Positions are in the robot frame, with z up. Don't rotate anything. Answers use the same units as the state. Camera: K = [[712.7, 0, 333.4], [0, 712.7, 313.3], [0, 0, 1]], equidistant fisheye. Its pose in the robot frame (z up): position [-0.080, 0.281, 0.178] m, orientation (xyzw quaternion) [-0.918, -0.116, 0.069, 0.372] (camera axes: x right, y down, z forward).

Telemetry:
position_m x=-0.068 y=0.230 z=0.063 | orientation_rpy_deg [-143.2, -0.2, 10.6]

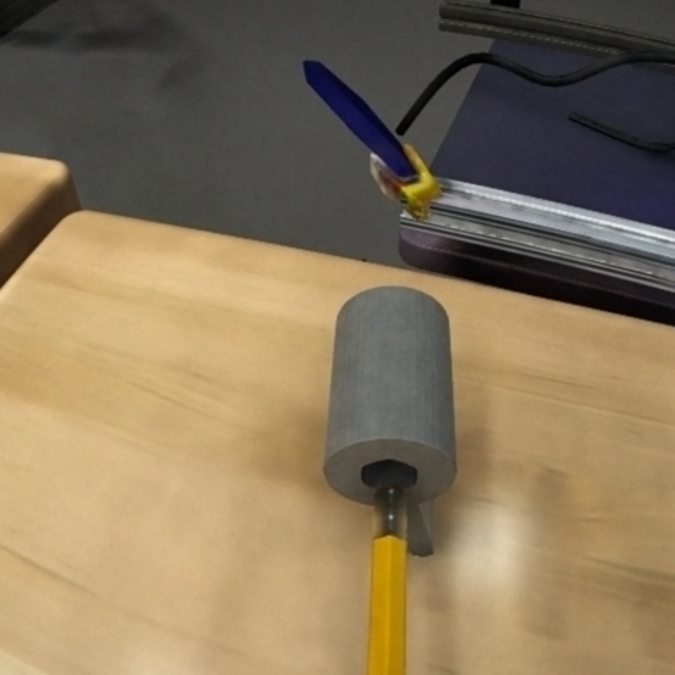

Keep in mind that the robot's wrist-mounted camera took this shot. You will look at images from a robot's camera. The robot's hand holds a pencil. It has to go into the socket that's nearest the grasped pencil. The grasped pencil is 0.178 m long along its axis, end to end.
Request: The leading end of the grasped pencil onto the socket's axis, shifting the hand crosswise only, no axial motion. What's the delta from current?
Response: x=0.000 y=0.000 z=0.003
